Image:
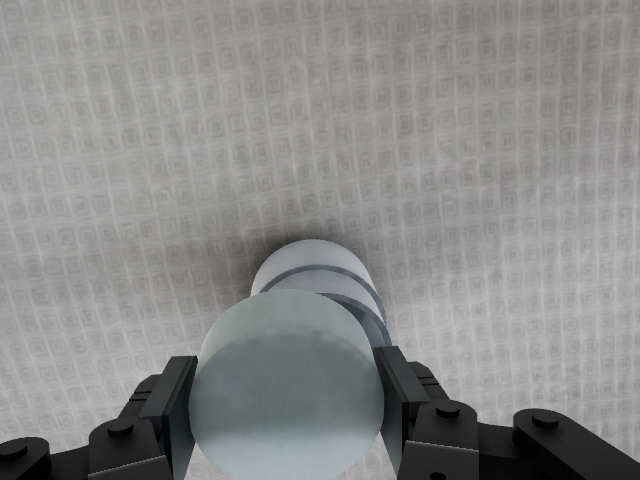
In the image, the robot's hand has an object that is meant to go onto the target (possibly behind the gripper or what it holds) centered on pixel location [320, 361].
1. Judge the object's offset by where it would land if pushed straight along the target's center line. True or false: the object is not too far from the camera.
True
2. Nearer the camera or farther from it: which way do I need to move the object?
Farther from it.
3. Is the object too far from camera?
No
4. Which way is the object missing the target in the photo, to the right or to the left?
It's missing it to the left.
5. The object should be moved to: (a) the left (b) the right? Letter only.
b
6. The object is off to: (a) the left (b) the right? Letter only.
a
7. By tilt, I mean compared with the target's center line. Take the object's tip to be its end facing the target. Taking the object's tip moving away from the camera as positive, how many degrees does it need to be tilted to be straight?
5°
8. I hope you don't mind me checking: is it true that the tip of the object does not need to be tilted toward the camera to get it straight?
Yes
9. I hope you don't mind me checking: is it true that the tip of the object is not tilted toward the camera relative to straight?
No
